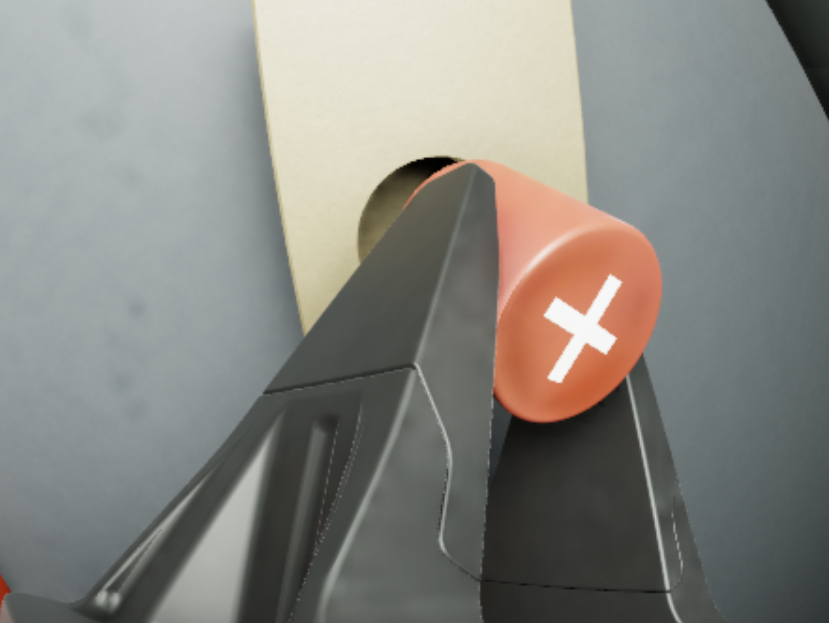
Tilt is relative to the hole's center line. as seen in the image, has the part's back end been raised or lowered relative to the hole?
it's been lowered.
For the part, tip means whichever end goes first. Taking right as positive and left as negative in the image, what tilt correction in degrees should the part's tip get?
12.1°
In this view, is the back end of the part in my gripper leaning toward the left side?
No
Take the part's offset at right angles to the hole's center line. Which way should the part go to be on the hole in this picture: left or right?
left
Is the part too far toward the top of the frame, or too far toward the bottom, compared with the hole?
Too far toward the top
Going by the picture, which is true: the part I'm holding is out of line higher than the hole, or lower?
higher
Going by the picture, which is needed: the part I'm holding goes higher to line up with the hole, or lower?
lower
